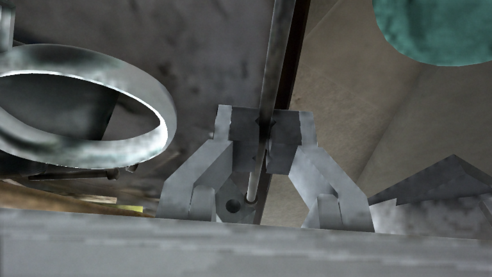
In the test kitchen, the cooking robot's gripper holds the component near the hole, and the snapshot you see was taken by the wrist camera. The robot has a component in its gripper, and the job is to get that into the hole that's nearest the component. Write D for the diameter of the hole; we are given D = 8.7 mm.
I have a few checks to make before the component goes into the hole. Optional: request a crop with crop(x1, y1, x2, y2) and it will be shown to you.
crop(200, 160, 300, 260)
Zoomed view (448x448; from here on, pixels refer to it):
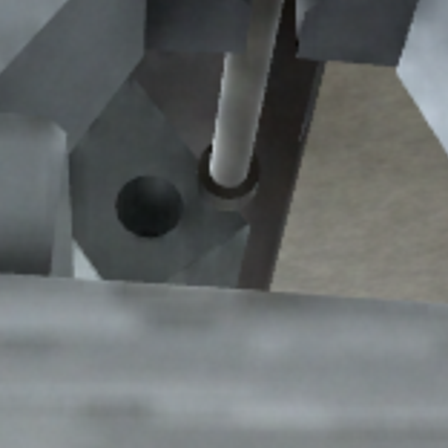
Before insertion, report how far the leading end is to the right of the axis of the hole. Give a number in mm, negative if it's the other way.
9.5
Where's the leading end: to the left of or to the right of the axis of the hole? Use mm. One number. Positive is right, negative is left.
9.5
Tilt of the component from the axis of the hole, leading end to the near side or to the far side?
Far side
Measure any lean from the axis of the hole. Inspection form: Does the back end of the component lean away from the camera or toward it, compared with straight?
The back end leans 7° toward the camera.
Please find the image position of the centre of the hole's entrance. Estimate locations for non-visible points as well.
[149, 205]
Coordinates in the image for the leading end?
[226, 181]
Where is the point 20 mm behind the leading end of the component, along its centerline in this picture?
[237, 117]
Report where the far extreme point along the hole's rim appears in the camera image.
[154, 175]
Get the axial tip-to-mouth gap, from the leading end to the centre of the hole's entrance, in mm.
3.4
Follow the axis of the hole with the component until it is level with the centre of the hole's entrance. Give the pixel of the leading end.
[224, 193]
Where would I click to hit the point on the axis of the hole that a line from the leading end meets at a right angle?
[150, 193]
